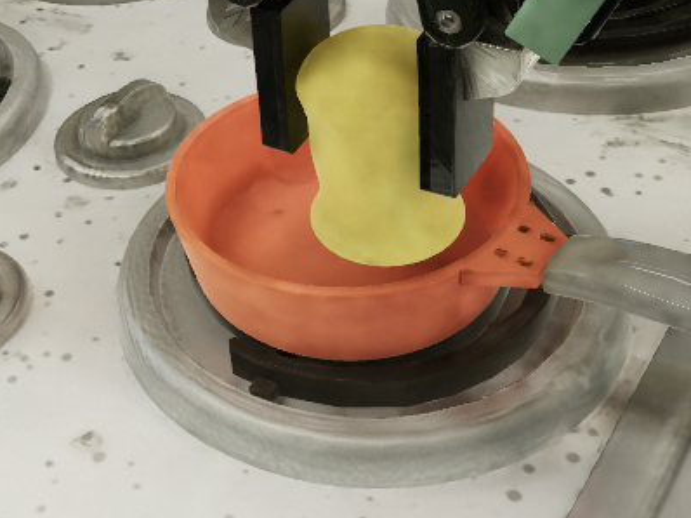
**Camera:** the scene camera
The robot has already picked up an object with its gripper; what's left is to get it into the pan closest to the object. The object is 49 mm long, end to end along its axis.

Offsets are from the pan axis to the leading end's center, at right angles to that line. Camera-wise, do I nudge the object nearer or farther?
farther
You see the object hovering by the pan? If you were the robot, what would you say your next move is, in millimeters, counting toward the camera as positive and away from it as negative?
-24.2 mm
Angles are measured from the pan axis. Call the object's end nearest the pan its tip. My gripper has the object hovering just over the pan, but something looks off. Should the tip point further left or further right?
Further left.
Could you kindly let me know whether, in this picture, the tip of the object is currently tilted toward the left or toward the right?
The tip is tilted toward the right.
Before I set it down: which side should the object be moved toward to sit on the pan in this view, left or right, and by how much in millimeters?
Left, 10.3 millimeters
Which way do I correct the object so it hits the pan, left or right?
left
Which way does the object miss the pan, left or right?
right
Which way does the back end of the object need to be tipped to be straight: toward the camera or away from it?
The back end needs to be tipped away from the camera.
